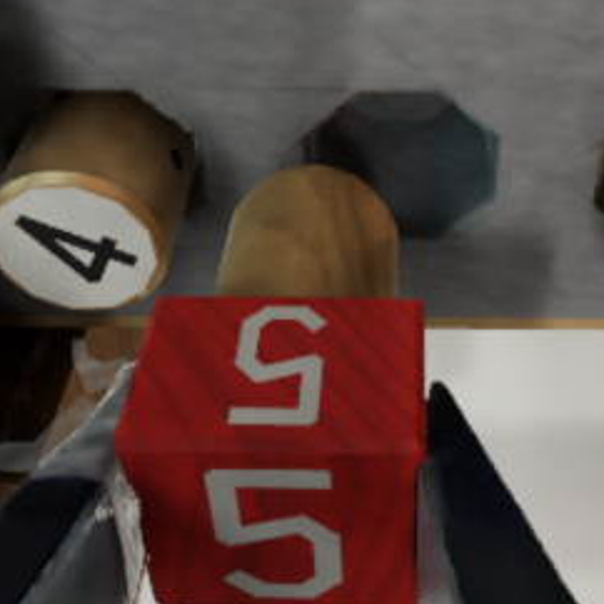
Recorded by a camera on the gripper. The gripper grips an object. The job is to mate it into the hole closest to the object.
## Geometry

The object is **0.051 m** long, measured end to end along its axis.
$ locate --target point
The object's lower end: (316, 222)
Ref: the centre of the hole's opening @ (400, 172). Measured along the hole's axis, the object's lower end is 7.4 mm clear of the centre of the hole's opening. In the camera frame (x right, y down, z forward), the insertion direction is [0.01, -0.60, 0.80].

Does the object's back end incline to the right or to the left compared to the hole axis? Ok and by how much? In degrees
0.4° left
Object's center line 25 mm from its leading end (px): (300, 349)
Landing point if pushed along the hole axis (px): (319, 190)

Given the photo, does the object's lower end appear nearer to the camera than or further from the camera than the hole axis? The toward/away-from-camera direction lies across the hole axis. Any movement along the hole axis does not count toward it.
Further

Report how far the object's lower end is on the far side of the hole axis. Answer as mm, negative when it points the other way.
4
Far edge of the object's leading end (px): (315, 277)
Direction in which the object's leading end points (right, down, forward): [0.01, -0.59, 0.80]

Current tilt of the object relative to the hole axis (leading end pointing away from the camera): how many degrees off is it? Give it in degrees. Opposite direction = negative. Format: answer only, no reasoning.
0.4
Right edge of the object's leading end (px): (391, 226)
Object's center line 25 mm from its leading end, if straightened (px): (302, 350)
